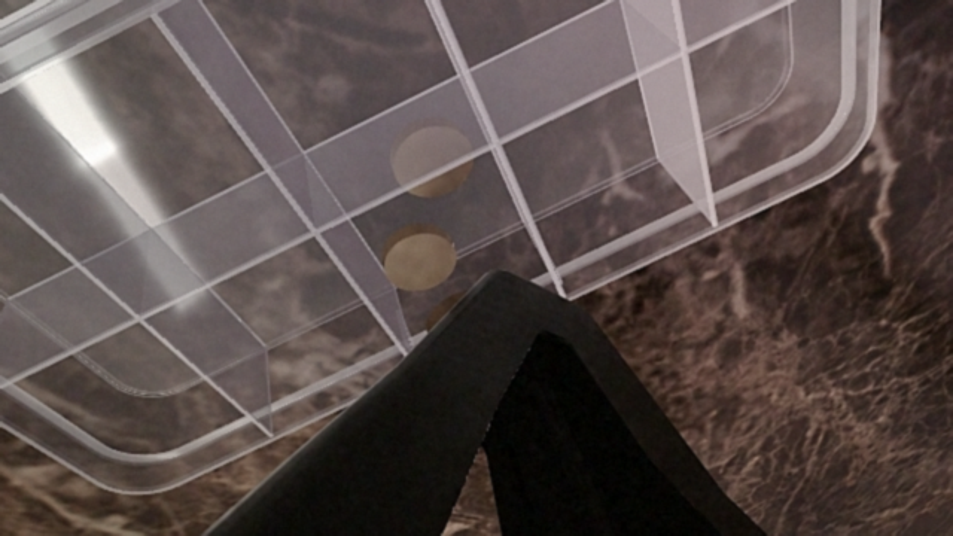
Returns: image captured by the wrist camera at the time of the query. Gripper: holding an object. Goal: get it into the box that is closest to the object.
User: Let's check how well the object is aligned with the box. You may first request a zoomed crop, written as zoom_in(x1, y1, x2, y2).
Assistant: zoom_in(330, 0, 820, 490)
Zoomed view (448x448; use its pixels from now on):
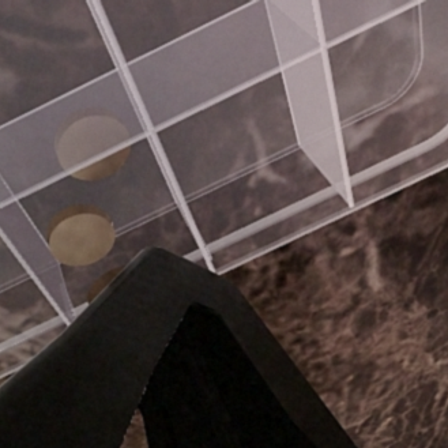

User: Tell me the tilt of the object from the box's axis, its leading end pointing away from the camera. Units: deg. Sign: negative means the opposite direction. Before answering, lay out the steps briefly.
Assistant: If it were straight, the object would be seen about 46° from end-on
It's seen about 50° from end-on
Its back end leans 50 - 46 = 4° away from the camera, so its leading end points toward the camera
Answer: -4

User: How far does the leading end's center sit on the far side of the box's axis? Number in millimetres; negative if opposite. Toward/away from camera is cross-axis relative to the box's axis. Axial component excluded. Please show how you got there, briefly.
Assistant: Leading end at (123, 284), box at (111, 246)
Gap along the axis ≈ 2.5 mm
Pushed straight in, it lands at (119, 273)
Its miss has a component of 28.2 px away from the camera
Scale that way ≈ 4.71 px/mm
Offset = 28.2 / 4.71 = 6.0 mm
Answer: 6.0
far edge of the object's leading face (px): (131, 307)
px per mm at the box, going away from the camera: 4.9
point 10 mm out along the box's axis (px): (128, 291)
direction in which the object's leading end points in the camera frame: [-0.26, -0.69, 0.68]
